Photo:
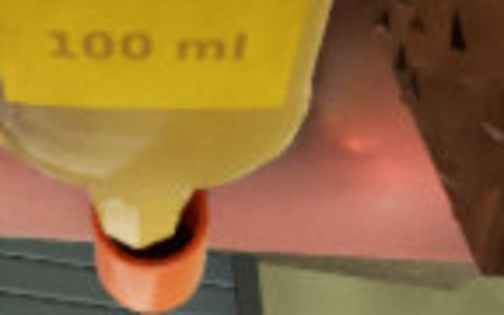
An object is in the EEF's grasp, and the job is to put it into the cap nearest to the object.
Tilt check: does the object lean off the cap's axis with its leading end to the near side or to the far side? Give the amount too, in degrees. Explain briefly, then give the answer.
If it were straight, the object would be seen about 26° from end-on
It's seen about 25° from end-on
Its tail end leans 26 - 25 = 1° to the near side, so its leading end points to the far side
So: 1° to the far side
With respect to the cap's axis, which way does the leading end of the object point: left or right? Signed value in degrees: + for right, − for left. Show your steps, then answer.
Leading end at [138, 199]
30 mm back along its center line: [140, 101]
If it were straight, that would be at [137, 100]
The difference has a component of 3.1 px right
At about 6.9 px/mm, that's 3.1 / 6.9 = 0.4 mm
Its tail end leans asin(0.4 / 30) = 1° that way, so its leading end points left
So: -1
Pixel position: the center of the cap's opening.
[150, 207]
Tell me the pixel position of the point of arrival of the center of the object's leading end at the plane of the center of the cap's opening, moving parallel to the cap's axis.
[138, 207]
